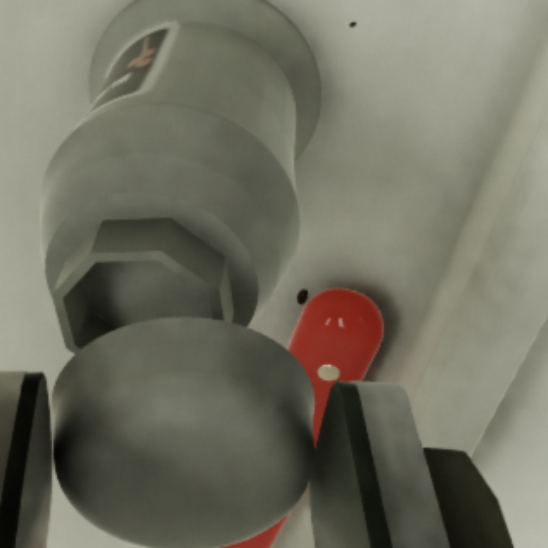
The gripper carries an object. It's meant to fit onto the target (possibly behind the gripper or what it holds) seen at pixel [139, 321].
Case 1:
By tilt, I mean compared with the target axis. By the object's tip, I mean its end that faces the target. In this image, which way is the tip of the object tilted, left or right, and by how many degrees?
Left, 10 degrees

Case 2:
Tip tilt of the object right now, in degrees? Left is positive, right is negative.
+10°

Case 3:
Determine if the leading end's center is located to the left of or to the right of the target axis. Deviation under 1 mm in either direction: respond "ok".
right

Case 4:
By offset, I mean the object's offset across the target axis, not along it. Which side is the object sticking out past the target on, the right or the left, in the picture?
right

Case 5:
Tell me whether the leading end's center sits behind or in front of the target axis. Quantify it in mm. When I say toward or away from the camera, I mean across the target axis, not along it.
in front, 3.2 mm

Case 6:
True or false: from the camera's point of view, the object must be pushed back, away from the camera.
True

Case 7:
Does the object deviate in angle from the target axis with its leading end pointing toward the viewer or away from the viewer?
toward

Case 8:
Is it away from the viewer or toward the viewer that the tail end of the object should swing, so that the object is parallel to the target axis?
toward
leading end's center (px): [182, 410]
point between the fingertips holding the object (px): [185, 429]
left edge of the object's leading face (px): [51, 396]
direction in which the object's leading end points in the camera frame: [0.00, -0.60, 0.80]
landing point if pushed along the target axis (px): [201, 317]
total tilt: 10°
